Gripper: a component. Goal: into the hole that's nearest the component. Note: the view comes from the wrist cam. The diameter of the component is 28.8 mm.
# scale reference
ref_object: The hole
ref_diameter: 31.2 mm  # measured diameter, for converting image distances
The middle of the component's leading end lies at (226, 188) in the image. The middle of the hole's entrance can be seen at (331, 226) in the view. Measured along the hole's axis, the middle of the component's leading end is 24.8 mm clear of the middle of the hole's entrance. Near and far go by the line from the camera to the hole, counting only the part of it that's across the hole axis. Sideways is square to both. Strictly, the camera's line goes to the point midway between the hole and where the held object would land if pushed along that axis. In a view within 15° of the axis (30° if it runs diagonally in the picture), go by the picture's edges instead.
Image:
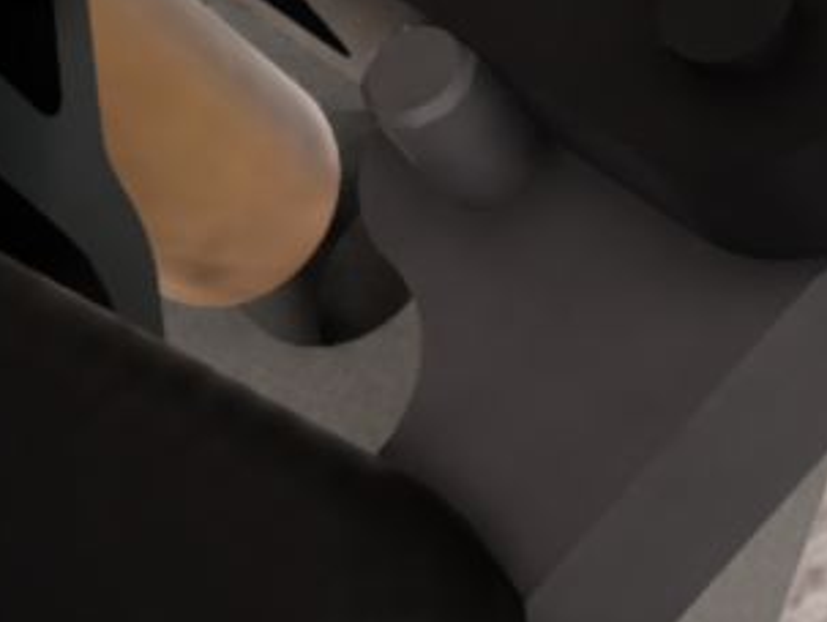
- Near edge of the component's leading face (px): (318, 254)
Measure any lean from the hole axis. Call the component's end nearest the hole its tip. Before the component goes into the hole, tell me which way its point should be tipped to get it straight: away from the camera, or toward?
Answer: Toward
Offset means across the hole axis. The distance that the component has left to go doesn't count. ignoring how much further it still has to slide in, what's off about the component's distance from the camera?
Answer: it's too close
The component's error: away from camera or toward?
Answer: Toward the camera.
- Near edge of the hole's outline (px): (420, 288)
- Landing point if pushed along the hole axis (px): (333, 263)
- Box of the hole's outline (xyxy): [223, 109, 447, 347]
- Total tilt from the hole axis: 10°
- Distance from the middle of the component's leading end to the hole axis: 5.0 mm
